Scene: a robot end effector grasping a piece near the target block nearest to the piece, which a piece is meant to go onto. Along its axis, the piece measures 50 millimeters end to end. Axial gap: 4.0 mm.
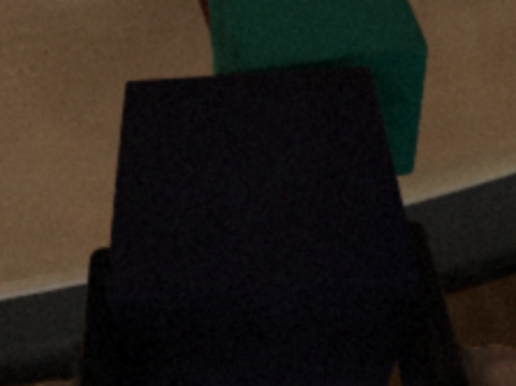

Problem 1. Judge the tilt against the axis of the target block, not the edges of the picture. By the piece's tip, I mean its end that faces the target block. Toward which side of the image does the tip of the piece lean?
Right

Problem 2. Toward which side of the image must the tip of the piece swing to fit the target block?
Left

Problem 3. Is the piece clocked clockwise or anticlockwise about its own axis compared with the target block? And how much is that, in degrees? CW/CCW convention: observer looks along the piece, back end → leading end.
Clockwise, 3°

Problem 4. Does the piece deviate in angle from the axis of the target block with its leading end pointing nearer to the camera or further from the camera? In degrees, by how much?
Further, 1°

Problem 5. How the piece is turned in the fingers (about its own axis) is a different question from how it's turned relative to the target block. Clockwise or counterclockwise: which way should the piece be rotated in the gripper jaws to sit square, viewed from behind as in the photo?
Counterclockwise
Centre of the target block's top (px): [324, 131]
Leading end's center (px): [252, 152]
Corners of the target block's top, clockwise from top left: [212, 74], [430, 44], [415, 175], [235, 202]
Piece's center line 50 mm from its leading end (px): [266, 357]
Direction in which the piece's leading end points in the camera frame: [-0.07, -0.67, 0.74]
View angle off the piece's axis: 49°
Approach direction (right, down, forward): [-0.13, -0.67, 0.73]
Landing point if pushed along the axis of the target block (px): [250, 139]
